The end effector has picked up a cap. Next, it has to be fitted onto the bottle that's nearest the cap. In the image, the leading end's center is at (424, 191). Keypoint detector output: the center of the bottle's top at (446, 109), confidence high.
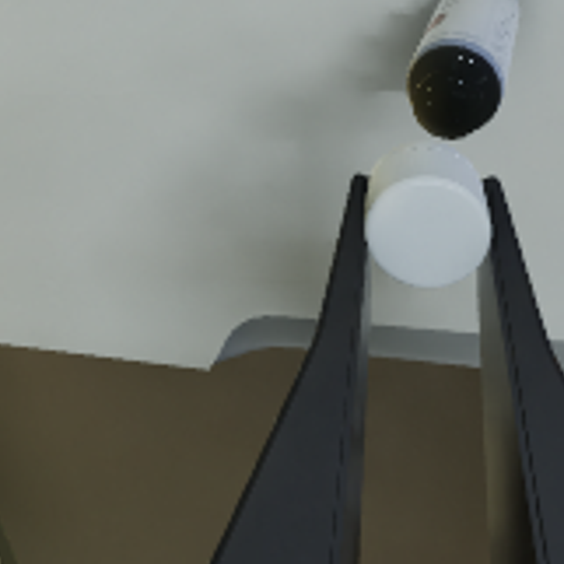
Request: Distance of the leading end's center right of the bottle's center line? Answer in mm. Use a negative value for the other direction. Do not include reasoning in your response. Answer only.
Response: +0.9

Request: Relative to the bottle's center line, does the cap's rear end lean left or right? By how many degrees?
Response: right, 11.7°

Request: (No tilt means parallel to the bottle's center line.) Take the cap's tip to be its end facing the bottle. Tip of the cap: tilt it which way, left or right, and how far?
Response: 11.7° to the right

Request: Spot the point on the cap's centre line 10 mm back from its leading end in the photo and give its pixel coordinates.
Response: (426, 223)

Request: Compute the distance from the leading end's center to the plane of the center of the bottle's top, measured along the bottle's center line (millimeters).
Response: 35.1 mm

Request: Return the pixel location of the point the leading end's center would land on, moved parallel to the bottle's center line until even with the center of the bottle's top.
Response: (453, 101)

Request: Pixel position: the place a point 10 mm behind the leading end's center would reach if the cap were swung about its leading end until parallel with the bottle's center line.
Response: (412, 226)
